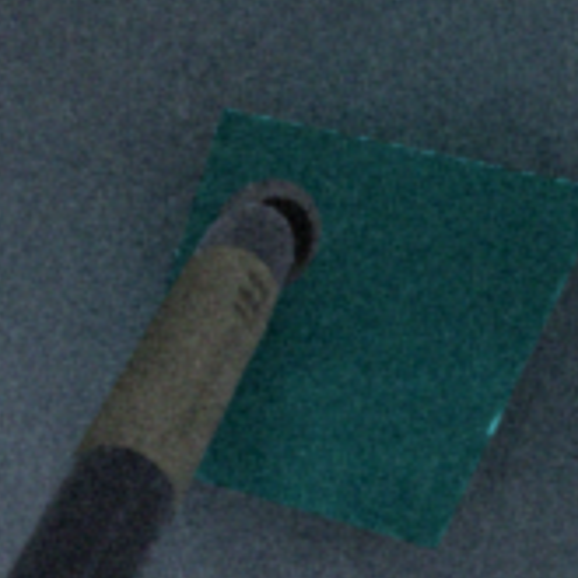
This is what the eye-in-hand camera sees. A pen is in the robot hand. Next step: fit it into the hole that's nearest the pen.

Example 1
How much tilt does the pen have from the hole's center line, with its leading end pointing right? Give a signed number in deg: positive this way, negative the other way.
9
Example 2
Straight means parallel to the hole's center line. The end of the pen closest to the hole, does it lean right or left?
It leans right.
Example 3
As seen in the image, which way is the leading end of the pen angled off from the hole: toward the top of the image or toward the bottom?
top
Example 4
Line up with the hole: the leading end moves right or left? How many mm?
1 mm right
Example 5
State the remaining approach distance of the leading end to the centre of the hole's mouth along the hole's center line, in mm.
Can't tell exactly when looking along the axis: probably 0 to 14 mm. A side view would settle it.
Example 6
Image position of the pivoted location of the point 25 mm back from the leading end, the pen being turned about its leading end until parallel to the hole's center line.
[239, 236]
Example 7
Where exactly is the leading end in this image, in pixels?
[253, 240]
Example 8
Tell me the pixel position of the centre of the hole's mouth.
[264, 238]
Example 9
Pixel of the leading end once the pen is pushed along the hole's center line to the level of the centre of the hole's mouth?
[258, 242]
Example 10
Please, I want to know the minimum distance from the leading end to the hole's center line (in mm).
1
